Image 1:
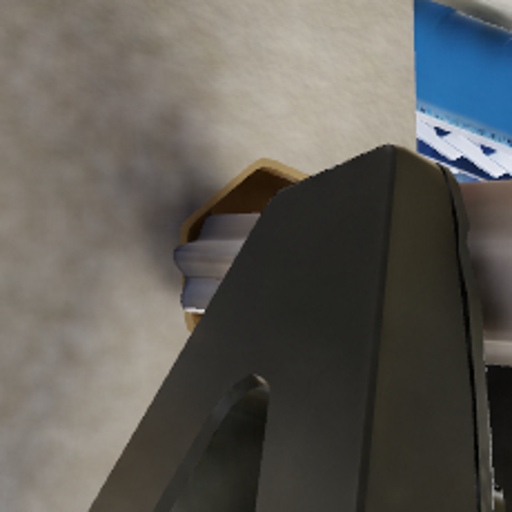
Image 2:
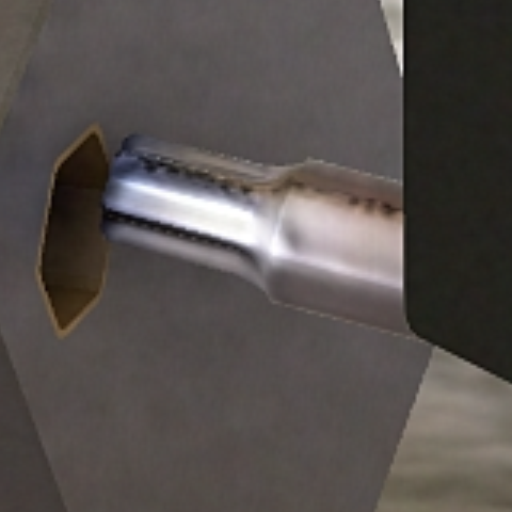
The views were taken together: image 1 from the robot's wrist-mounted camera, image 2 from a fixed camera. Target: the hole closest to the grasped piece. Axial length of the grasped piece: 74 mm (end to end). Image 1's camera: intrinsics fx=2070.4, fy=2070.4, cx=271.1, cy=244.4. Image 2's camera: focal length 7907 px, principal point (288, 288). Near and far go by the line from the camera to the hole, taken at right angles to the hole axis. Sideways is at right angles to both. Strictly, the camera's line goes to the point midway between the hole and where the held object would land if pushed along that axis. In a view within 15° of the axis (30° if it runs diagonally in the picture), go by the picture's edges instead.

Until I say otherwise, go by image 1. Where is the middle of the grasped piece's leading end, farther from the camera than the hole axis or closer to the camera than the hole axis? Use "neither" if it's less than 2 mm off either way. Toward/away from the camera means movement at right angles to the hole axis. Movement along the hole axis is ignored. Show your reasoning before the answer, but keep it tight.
Image 1: leading end at (217, 270), hole at (267, 260)
Image 2: leading end at (112, 184), hole at (78, 230)
Let g be the gap along the axis, d the offset away from image 1's camera, and s the offset downward in image 1
s ≈ 2.2 mm
In image 1 it looks -3.0 mm out along the axis: 0.57 g + 0.82 d - 0.01 s = -3.0
In image 2 it looks 2.1 mm out along the axis: 0.93 g - 0.33 d - 0.14 s = 2.1
Solving: g = 1.0 mm, d = -4.4 mm
=> closer
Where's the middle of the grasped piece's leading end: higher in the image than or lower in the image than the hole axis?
lower
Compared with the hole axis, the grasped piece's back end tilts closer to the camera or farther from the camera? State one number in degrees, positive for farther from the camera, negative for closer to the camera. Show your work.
Leading end at (217, 270)
30 mm back along its center line: (443, 273)
If it were straight, that would be at (460, 384)
The difference has a component of 52.1 px closer to the camera
At about 12.64 px/mm, that's 52.1 / 12.64 = 4.1 mm
Its back end leans asin(4.1 / 30) = 8° that way, so its leading end points farther from the camera
=> -8
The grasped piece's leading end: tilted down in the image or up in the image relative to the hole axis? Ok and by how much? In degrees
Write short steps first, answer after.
Leading end at (217, 270)
30 mm back along its center line: (443, 273)
If it were straight, that would be at (460, 384)
The difference has a component of 93.6 px up in the image
At about 16.39 px/mm, that's 93.6 / 16.39 = 5.7 mm
Its back end leans asin(5.7 / 30) = 11° that way, so its leading end points down in the image
=> down, 11 degrees
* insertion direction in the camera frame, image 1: [-0.52, -0.22, 0.83]
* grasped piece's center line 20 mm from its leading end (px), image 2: (373, 251)
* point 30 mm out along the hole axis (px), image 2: (463, 280)
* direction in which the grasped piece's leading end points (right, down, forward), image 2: [-0.96, -0.25, 0.14]
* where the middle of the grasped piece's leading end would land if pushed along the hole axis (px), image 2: (100, 182)
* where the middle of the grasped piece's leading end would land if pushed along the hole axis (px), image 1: (210, 267)
